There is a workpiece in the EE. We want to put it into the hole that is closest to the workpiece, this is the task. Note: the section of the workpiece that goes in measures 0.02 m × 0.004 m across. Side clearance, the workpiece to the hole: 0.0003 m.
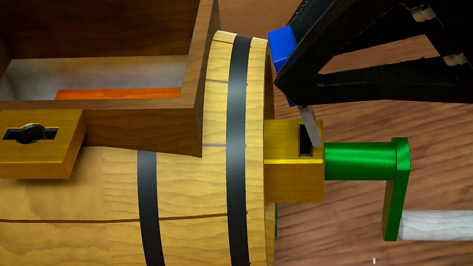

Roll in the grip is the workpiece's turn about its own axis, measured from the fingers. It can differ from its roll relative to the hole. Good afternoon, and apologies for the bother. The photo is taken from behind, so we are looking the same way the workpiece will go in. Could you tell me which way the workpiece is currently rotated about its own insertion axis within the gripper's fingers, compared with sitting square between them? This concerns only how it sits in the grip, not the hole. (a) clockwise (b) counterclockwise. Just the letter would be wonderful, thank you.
b
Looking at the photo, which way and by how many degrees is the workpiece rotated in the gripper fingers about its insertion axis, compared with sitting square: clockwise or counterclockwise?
counterclockwise, 10°
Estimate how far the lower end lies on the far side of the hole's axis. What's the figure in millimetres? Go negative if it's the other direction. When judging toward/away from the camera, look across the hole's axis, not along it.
-0.1
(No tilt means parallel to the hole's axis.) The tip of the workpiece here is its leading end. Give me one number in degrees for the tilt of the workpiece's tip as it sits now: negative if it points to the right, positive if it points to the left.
-16°
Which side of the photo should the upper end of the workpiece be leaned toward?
The right.
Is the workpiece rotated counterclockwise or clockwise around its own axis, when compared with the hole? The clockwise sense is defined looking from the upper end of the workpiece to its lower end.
counterclockwise
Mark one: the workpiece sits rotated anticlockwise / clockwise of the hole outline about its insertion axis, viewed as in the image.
anticlockwise
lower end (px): (315, 134)
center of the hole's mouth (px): (305, 138)
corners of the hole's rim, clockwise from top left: (299, 122), (311, 122), (312, 155), (299, 155)
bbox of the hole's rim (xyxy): [299, 122, 312, 155]
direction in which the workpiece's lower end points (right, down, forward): [0.34, 0.70, 0.62]
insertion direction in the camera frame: [0.08, 0.73, 0.68]
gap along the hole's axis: 2.4 mm
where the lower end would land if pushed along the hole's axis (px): (315, 138)
